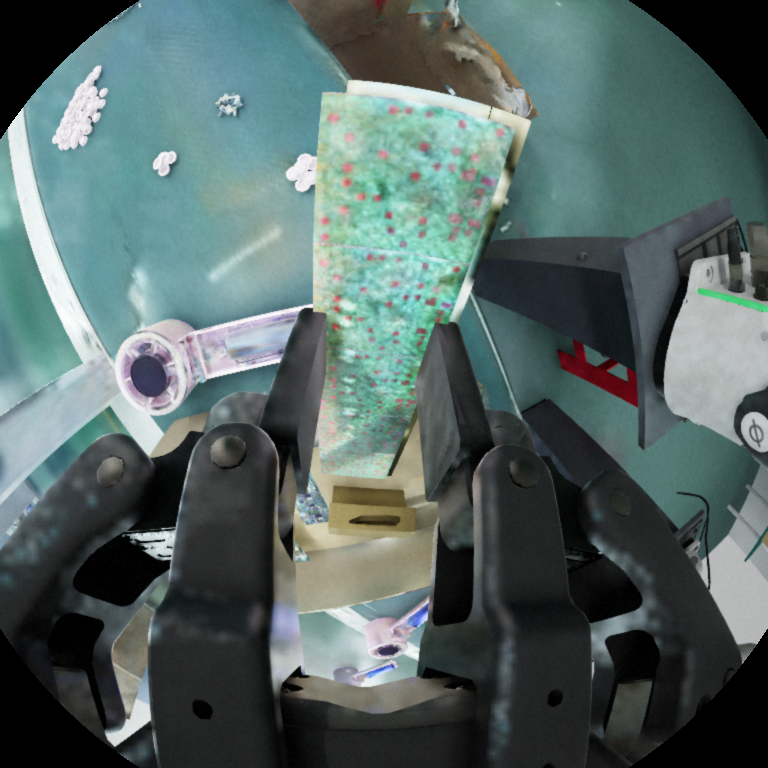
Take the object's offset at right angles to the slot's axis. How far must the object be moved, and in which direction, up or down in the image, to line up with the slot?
4.3 mm down

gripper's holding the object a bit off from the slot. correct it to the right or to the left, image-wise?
to the right

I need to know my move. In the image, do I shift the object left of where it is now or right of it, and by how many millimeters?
Right of it, 18.4 mm

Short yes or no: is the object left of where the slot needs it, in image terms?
Yes
